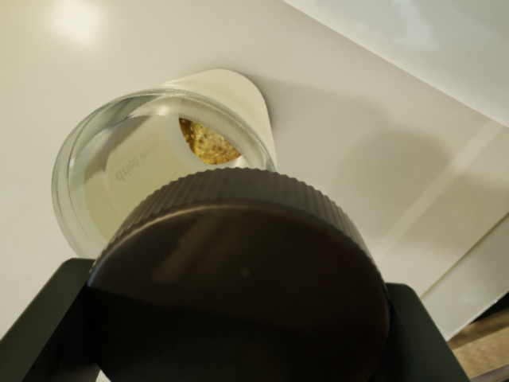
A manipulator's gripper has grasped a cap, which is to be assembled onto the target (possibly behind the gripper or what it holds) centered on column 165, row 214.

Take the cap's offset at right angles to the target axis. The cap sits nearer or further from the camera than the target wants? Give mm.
Further, 9.2 mm.
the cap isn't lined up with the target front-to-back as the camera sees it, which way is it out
back, away from the camera
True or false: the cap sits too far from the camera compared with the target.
True
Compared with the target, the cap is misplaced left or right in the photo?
Right
